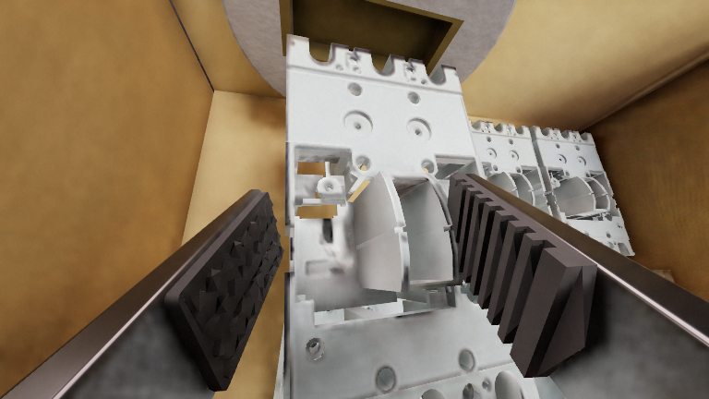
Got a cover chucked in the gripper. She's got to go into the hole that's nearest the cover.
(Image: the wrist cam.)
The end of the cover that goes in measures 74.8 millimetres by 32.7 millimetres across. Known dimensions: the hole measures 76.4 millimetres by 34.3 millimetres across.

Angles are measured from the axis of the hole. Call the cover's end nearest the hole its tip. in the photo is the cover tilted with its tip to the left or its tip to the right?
left
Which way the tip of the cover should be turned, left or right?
It should be turned to the right.
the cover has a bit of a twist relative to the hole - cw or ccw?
cw
